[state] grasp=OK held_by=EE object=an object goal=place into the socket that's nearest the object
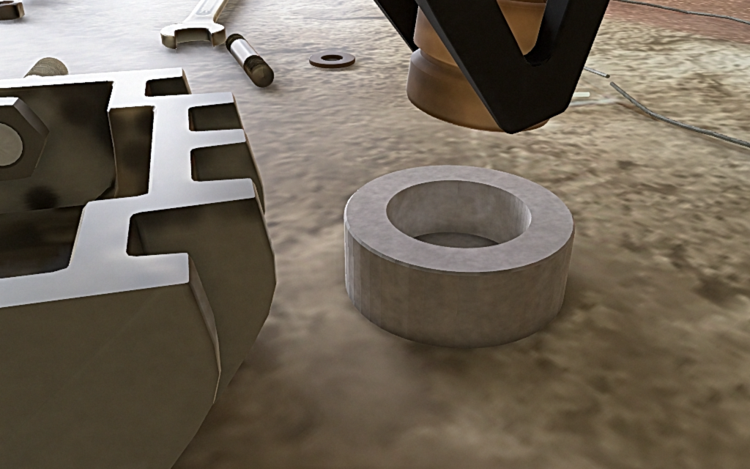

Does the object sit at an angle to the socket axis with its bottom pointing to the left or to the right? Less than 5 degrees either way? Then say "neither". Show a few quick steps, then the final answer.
Bottom at [477, 106]
20 mm back along its center line: [495, 17]
If it were straight, that would be at [484, 16]
The difference has a component of 11.7 px to the right
At about 4.73 px/mm, that's 11.7 / 4.73 = 2.5 mm
Its upper end leans asin(2.5 / 20) = 7° that way, so its bottom points to the left
=> Left

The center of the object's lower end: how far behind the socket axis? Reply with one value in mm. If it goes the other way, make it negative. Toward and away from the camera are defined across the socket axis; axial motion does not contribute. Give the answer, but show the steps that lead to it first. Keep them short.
Bottom at [477, 106], socket at [458, 211]
Gap along the axis ≈ 24.9 mm
Pushed straight in, it lands at [469, 203]
Its miss has a component of 8.6 px away from the viewer
Scale that way ≈ 1.89 px/mm
Offset = 8.6 / 1.89 = 4.6 mm
=> +4.6

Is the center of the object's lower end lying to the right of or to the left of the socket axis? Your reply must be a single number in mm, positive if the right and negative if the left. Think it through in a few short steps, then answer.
Bottom at [477, 106], socket at [458, 211]
Gap along the axis ≈ 24.9 mm
Pushed straight in, it lands at [469, 203]
Its miss has a component of 10.9 px to the right
Scale that way ≈ 4.13 px/mm
Offset = 10.9 / 4.13 = 2.6 mm
=> +2.6
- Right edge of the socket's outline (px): [531, 216]
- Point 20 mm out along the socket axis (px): [463, 133]
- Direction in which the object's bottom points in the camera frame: [-0.13, 0.86, 0.50]
